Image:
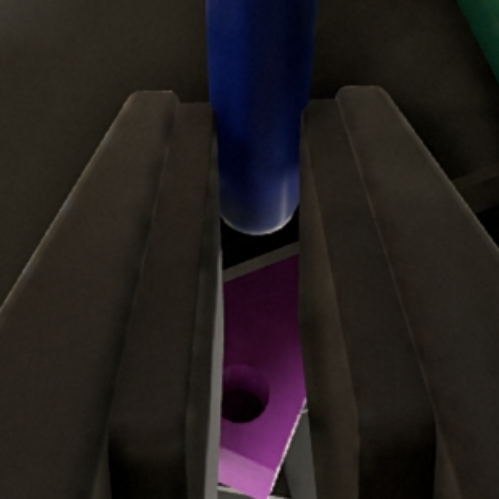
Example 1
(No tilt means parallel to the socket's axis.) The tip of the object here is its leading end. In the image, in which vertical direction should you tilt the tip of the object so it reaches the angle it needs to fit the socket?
Up
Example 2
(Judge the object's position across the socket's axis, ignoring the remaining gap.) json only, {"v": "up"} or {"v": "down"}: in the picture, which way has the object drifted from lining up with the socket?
{"v": "down"}
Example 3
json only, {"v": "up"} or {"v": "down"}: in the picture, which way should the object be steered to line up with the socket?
{"v": "up"}
